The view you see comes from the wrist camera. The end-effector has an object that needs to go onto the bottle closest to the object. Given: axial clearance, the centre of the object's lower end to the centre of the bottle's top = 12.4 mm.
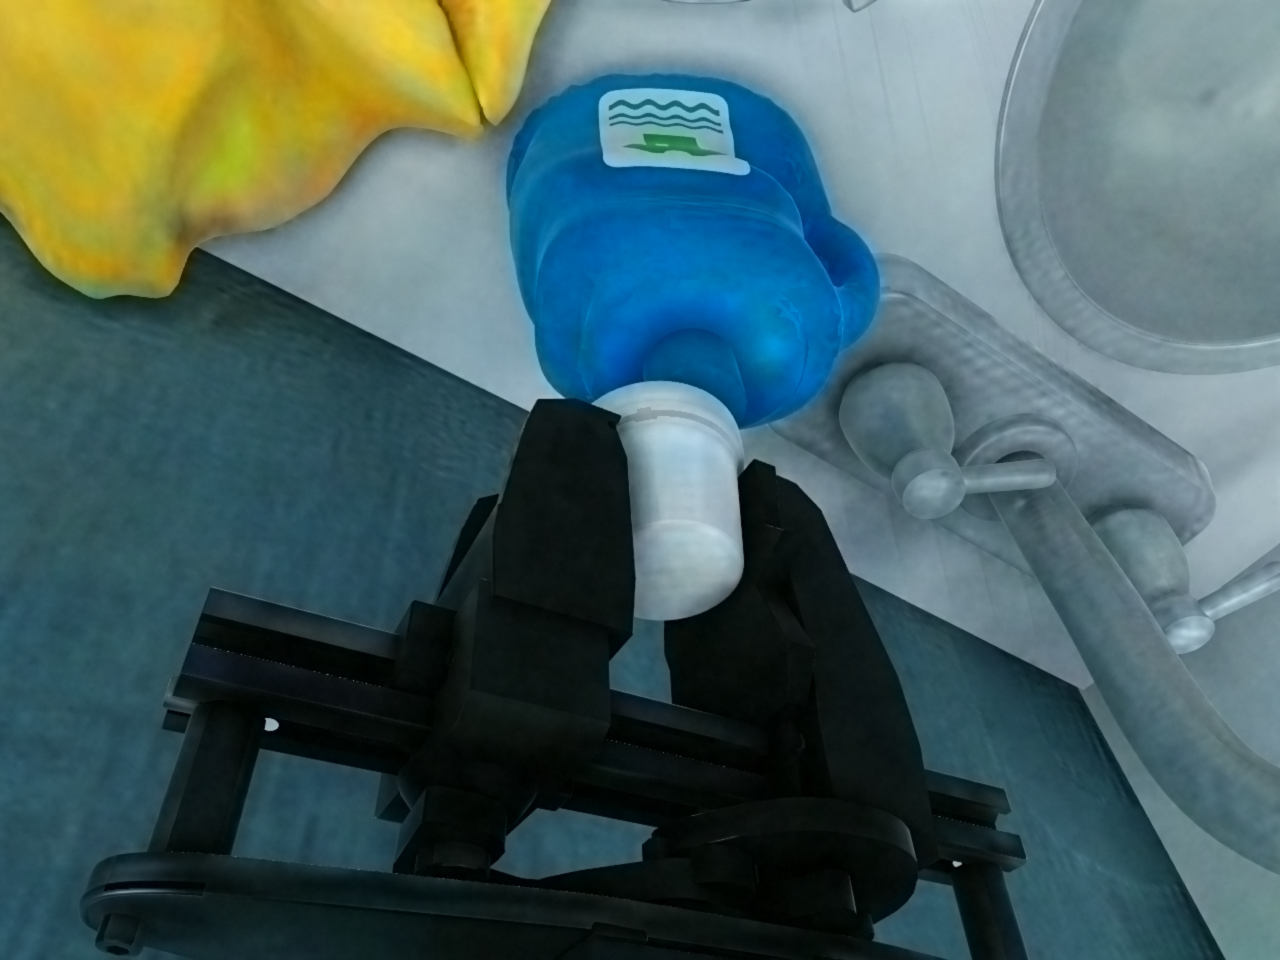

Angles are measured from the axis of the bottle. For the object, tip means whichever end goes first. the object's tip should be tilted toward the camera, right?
no
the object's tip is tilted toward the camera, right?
yes
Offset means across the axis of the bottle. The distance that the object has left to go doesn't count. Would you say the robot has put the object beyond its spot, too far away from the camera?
No
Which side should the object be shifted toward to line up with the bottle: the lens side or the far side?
the far side
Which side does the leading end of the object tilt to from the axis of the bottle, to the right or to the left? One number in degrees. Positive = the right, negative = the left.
-0.3
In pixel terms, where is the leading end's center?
(652, 448)
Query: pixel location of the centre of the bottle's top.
(697, 409)
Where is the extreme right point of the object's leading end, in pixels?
(739, 434)
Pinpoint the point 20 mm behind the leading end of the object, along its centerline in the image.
(666, 552)
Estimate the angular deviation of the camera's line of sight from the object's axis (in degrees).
42.0 degrees
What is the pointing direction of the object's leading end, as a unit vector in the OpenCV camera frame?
[-0.08, -0.69, 0.72]
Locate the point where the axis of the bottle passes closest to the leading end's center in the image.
(706, 455)
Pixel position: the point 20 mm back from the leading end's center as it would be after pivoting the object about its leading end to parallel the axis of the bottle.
(663, 538)
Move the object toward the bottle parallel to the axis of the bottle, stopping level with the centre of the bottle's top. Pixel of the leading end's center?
(647, 402)
